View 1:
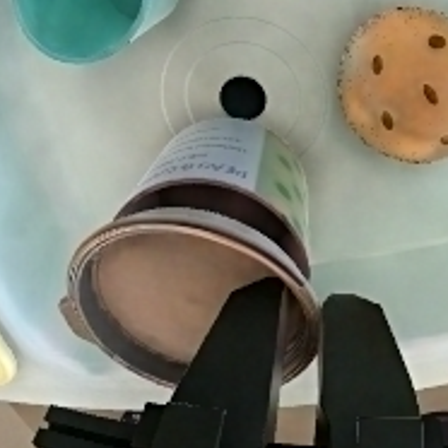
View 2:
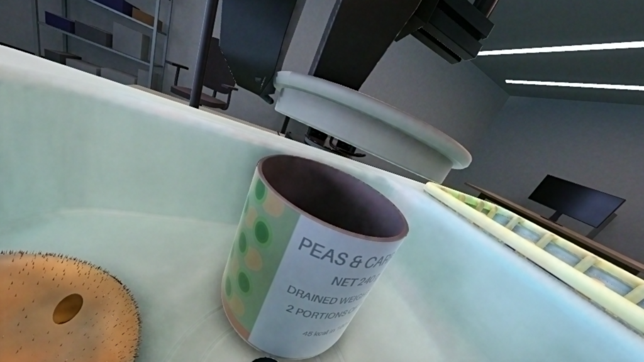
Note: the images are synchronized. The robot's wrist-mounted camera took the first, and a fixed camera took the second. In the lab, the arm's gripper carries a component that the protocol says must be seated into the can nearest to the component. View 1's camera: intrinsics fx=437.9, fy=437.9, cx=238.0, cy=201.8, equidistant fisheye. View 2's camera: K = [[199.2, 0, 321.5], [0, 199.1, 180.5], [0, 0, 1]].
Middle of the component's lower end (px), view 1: [196, 300]
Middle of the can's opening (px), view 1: [204, 273]
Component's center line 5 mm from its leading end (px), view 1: [191, 314]
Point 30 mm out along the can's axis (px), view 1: [182, 345]
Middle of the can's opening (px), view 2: [335, 187]
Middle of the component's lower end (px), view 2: [354, 146]
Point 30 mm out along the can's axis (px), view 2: [368, 115]
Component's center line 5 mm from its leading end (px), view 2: [360, 132]
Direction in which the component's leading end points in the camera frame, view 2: [-0.40, 0.89, 0.22]
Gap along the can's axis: 18.6 mm
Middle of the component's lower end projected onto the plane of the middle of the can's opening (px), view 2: [333, 191]
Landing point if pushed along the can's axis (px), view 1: [208, 259]
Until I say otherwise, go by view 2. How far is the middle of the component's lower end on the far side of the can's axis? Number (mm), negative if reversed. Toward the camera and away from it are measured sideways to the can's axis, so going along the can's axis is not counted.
-5.6
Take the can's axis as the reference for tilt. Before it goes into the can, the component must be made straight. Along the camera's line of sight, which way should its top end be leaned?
Toward the camera
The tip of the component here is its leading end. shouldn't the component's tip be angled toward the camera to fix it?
no
